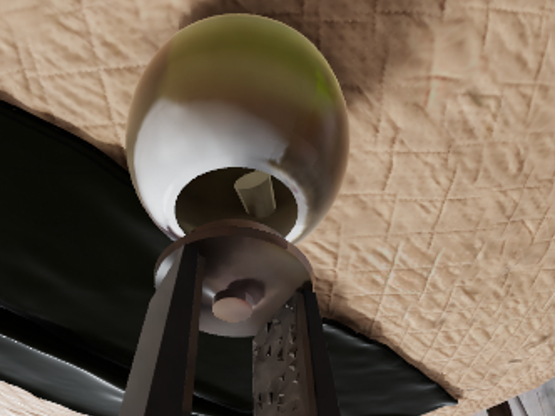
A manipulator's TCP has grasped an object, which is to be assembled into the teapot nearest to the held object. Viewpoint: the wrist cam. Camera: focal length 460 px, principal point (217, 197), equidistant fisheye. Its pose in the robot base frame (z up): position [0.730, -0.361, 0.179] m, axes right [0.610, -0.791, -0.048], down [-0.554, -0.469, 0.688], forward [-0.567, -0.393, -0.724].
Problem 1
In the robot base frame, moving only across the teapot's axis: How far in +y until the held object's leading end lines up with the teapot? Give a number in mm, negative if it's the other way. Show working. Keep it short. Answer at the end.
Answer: Move right ≈ -0.2 mm, along [0.62, -0.78, 0.00]
Move away from the camera ≈ -2.7 mm, along [-0.78, -0.62, 0.00]
y: -0.2 × -0.78 + -2.7 × -0.62 = 1.8 mm
Answer: 1.8
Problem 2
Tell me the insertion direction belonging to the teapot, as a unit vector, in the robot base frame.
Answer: [0.00, 0.00, -1.00]
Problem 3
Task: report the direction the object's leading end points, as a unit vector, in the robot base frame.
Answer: [-0.05, -0.07, -1.00]
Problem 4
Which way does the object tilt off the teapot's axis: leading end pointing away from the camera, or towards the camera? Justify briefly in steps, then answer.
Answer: If it were straight, the object would be seen about 52° from end-on
It's seen about 47° from end-on
Its back end leans 52 - 47 = 5° towards the camera, so its leading end points away from the camera
Answer: Away
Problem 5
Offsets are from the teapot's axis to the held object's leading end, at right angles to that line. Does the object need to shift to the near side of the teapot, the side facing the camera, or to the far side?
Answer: near
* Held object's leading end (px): (235, 263)
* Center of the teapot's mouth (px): (236, 214)
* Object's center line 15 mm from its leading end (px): (232, 303)
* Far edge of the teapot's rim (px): (235, 254)
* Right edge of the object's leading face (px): (294, 265)
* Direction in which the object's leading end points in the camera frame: [0.07, -0.62, 0.78]
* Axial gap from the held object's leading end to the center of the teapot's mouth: 17.6 mm
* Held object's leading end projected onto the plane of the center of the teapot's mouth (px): (236, 220)
